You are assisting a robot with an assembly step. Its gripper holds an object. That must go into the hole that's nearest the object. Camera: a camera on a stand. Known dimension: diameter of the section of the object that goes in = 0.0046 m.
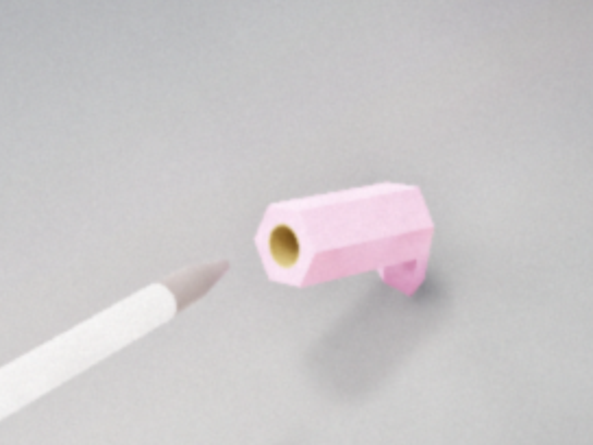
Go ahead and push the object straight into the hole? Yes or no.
No. Swing the object's tail end 11° up in the image and 9° away from the camera, pivoting on its leading end. Shift the object 0.6 mm up in the image and 1.6 mm away from the camera. Then guide it straight in.
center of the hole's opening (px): [284, 246]
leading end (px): [227, 263]
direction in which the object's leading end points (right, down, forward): [0.56, -0.42, 0.72]
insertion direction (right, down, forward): [0.73, -0.24, 0.64]
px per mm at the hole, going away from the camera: 5.2
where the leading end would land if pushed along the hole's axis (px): [293, 249]
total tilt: 15°
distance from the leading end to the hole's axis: 1.8 mm
